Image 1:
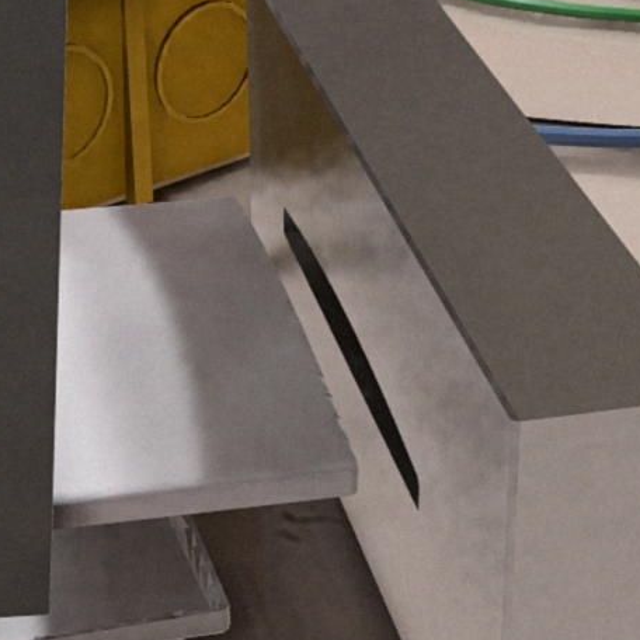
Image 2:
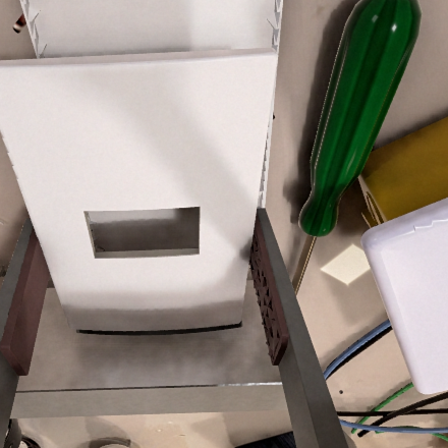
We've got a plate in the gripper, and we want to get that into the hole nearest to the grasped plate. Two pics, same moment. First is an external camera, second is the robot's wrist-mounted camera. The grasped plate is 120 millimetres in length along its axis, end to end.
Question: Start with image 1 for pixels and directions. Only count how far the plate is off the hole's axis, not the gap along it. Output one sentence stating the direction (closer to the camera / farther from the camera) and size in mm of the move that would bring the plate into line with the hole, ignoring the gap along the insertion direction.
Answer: Move it 3.3 mm farther from the camera.

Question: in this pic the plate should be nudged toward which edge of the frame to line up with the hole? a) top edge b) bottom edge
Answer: b

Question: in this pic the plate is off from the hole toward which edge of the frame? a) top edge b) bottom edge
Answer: a

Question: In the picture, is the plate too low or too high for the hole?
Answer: It's too high in the picture.
